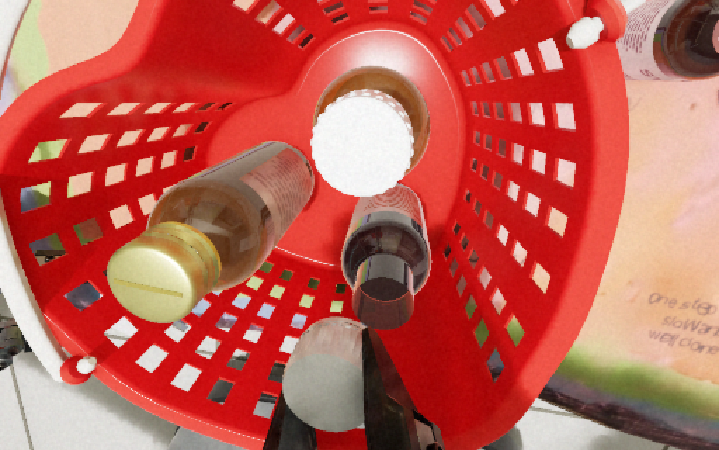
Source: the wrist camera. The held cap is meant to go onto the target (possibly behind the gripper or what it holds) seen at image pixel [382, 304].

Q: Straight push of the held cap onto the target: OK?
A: No. Swing the held cap's tail end 4° right and 4° away from the camera, pivoting on its leading end. Move the held cap 13 mm right and 14 mm towards the camera. Then guide it straight on.
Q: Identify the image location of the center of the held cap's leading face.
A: [341, 353]
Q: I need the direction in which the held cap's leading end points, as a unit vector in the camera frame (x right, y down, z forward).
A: [0.16, -0.30, 0.94]
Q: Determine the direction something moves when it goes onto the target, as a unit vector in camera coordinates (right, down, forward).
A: [0.10, -0.38, 0.92]
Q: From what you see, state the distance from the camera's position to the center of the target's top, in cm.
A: 14.6 cm
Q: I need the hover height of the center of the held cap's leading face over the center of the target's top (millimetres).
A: 14 mm
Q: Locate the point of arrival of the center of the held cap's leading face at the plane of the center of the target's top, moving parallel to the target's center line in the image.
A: [346, 328]
